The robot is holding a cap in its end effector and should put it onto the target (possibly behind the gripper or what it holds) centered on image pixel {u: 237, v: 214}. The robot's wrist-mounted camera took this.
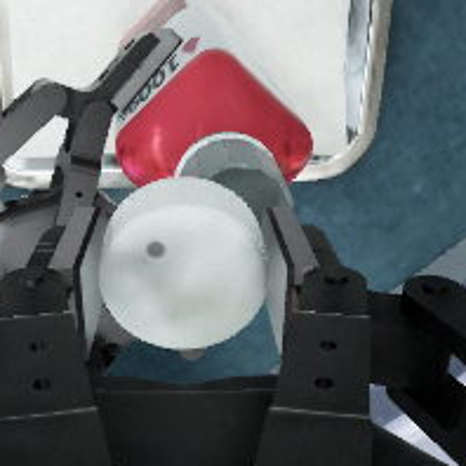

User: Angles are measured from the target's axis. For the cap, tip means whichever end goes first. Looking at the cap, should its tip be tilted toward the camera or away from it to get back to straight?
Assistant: toward
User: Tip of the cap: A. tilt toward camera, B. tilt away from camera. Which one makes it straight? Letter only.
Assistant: A
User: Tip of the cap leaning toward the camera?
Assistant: No
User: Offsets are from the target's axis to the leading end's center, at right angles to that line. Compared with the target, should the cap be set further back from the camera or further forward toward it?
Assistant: Further back
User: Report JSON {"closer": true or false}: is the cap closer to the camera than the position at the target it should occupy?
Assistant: {"closer": true}
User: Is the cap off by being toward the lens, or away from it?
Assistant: Toward the lens, 10 mm.
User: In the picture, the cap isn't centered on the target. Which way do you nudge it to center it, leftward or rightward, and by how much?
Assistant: Rightward, 17 mm
